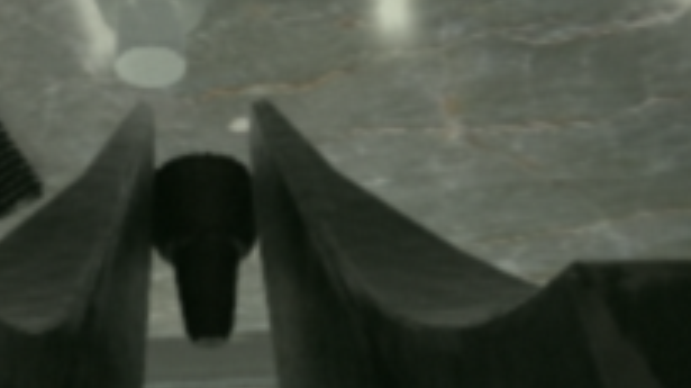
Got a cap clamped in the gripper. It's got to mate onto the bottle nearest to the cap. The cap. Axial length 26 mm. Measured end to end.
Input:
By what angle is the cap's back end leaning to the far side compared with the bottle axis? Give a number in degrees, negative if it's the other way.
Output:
-1
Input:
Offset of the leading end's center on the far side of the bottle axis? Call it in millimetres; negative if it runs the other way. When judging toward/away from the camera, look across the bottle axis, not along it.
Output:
2.7
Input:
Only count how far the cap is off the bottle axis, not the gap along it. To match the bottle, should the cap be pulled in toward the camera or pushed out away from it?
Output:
Pulled in
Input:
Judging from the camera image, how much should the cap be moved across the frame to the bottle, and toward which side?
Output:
8.0 mm toward the left
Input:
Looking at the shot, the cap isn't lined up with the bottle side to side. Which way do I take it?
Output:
Left
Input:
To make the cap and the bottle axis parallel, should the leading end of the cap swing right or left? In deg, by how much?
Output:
Right, 2°
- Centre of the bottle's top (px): [150, 67]
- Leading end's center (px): [201, 178]
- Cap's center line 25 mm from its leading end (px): [209, 339]
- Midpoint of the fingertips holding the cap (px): [198, 88]
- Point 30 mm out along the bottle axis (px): [147, 238]
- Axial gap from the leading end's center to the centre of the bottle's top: 18.9 mm
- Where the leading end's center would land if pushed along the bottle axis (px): [199, 77]
